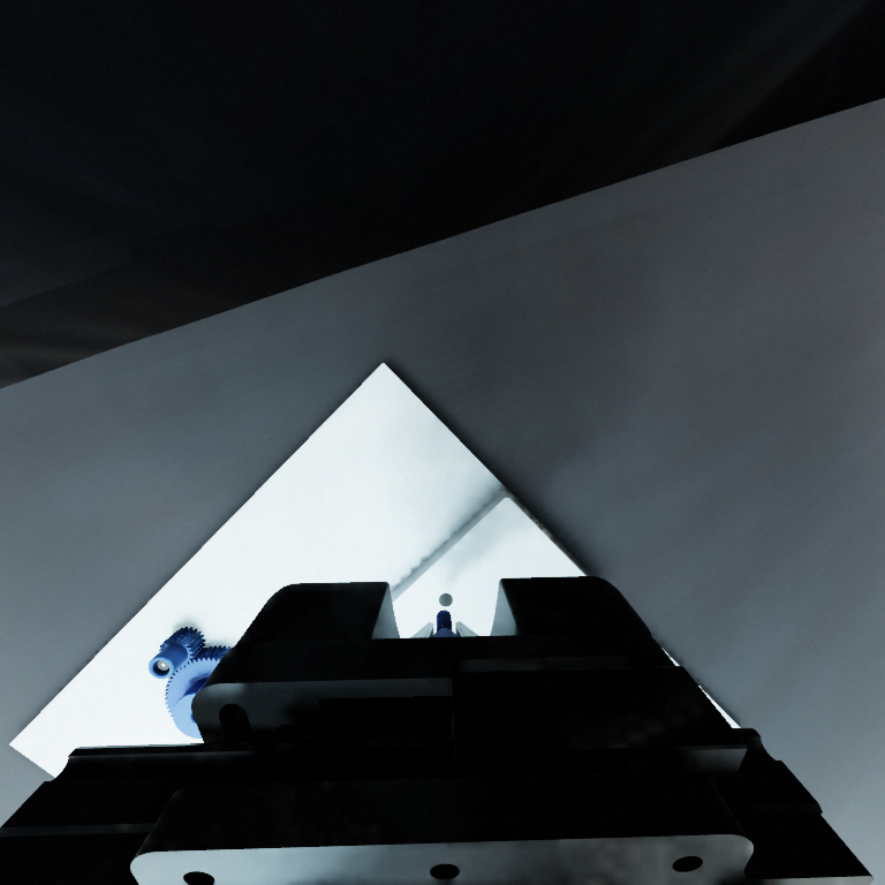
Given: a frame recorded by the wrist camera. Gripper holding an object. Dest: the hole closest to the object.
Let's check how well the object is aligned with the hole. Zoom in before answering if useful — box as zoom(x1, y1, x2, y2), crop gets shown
zoom(380, 530, 500, 650)
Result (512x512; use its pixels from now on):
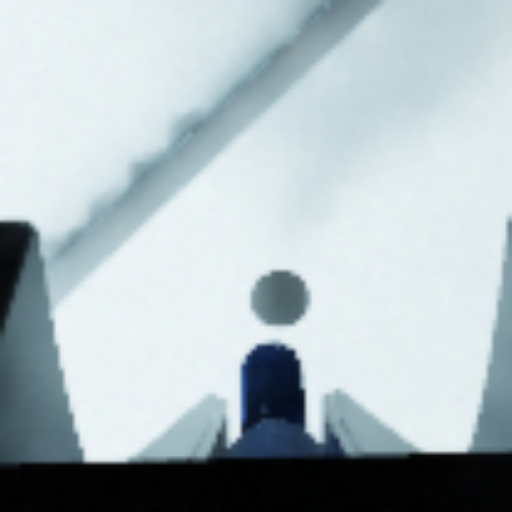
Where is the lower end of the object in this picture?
(271, 370)
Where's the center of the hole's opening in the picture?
(280, 299)
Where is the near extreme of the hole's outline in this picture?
(279, 271)
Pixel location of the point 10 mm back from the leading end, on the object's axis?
(273, 418)
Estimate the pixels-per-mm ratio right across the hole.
6.7
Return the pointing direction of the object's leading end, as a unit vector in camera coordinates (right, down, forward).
[-0.02, 0.04, 1.00]
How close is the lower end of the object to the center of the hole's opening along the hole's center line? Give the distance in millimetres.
18.8 mm
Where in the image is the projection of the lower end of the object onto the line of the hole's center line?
(284, 395)
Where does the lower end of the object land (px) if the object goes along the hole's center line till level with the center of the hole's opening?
(268, 277)
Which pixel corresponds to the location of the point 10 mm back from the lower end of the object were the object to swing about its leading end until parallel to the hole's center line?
(273, 429)
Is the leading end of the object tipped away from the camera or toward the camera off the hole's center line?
Away
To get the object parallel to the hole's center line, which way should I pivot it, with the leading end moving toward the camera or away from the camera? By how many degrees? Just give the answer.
Toward, 9 degrees
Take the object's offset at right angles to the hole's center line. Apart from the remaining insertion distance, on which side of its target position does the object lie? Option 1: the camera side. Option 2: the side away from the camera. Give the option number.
1
